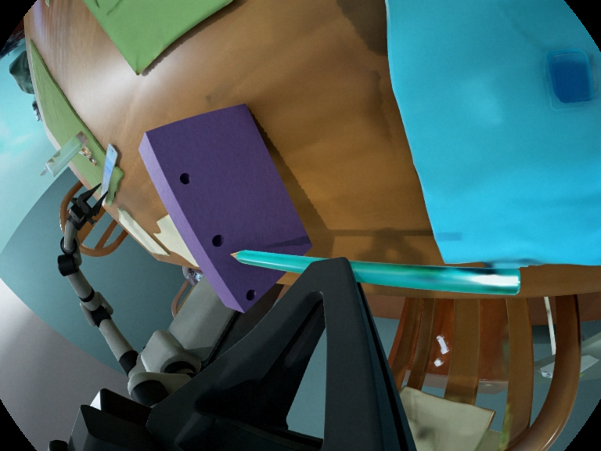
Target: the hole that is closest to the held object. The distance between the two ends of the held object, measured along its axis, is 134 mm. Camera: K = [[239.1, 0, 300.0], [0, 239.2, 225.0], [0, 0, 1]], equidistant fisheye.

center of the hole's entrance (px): (218,240)
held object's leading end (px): (230,254)
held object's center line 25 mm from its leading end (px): (256,258)
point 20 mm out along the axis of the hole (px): (233,238)
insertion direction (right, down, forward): [-0.71, 0.11, 0.70]
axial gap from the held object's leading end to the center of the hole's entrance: 9 mm
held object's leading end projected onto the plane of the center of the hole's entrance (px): (223,254)
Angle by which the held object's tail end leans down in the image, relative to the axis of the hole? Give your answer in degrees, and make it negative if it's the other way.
+5
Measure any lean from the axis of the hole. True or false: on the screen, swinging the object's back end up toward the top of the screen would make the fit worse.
False
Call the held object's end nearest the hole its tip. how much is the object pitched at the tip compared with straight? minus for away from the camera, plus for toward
+2°
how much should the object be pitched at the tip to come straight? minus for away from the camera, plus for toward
-2°
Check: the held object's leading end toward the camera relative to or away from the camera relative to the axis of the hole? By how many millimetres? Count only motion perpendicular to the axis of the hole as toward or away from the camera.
3 mm away
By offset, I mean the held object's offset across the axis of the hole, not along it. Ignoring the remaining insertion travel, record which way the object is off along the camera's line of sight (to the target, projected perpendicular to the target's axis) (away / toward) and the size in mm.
Away, 3 mm
